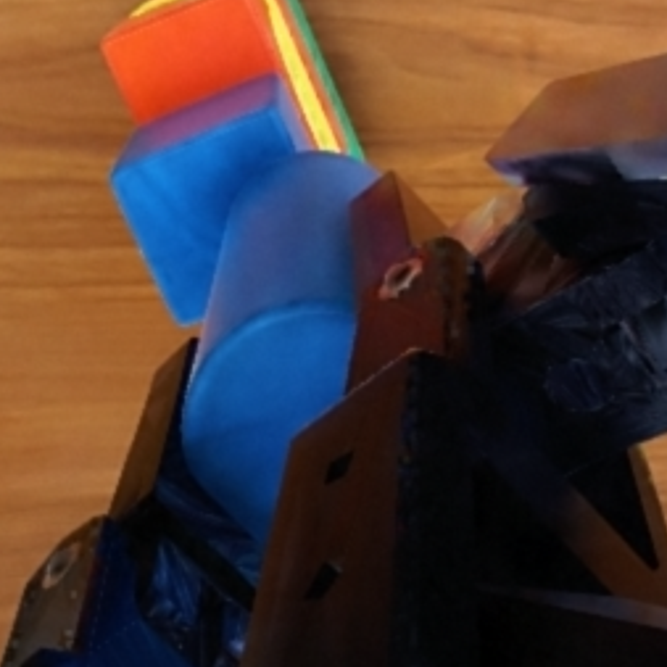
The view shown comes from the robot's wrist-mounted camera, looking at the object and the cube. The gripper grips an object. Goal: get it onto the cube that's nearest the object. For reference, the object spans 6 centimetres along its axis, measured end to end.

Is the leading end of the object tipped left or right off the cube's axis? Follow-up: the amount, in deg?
right, 1.1°

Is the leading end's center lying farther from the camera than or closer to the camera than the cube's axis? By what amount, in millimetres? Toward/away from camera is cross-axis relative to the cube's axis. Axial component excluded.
farther, 1.6 mm

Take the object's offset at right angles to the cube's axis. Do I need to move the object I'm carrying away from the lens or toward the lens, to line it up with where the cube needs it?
I need to move it toward the lens.

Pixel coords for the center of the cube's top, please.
x=225, y=221

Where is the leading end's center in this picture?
x=318, y=238

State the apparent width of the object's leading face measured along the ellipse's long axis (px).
184 px

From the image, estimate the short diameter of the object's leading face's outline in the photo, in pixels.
177 px

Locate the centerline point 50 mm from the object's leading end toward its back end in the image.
x=317, y=387

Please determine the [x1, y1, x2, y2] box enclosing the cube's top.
[101, 103, 346, 333]

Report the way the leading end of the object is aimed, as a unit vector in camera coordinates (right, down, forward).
[-0.02, -0.21, 0.98]

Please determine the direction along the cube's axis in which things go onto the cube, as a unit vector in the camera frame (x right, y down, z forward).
[-0.04, -0.22, 0.97]

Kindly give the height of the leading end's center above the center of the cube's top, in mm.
0.7 mm

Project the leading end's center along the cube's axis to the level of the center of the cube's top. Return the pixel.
x=318, y=237
